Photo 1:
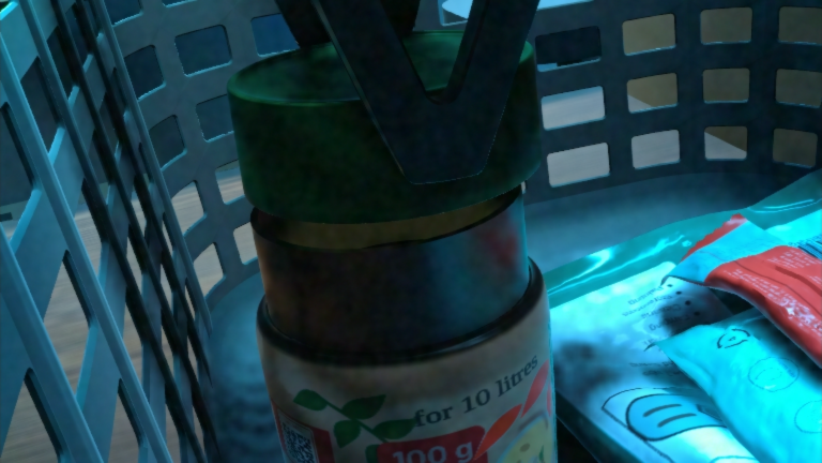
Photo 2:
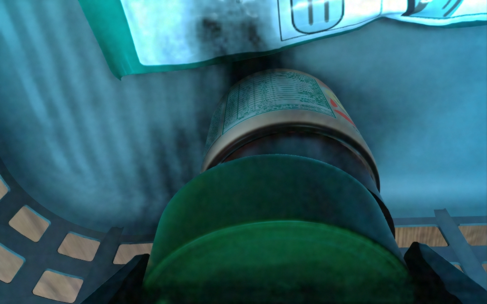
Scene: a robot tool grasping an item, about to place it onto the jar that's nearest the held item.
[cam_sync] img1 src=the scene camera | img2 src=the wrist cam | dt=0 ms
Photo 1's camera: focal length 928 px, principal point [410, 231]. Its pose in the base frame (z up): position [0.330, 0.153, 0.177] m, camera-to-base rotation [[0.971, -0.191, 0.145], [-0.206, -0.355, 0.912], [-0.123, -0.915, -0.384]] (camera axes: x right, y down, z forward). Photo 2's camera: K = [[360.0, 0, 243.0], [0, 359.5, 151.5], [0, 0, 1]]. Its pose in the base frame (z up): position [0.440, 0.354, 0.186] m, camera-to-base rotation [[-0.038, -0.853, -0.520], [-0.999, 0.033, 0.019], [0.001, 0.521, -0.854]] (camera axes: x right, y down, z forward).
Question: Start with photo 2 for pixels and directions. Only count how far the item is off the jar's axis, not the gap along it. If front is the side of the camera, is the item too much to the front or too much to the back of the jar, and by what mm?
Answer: Too much to the front, 4.5 mm.
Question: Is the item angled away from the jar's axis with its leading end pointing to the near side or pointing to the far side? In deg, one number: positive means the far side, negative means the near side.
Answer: 1
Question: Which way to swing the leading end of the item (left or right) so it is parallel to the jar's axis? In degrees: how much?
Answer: 0°
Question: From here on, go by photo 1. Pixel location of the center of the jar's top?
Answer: [385, 195]
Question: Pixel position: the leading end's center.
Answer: [392, 167]
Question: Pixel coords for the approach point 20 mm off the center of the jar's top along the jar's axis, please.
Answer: [372, 106]
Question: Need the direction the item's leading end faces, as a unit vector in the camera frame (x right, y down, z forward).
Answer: [0.11, 0.92, 0.38]
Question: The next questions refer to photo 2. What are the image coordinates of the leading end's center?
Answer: [270, 250]
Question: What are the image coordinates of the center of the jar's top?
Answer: [297, 250]
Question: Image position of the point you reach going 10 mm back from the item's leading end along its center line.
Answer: [272, 278]
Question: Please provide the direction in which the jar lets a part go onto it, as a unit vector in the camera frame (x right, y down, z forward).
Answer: [0.00, -0.52, 0.85]
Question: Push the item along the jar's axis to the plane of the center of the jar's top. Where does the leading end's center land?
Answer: [269, 242]
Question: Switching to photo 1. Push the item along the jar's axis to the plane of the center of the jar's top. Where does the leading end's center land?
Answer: [394, 180]
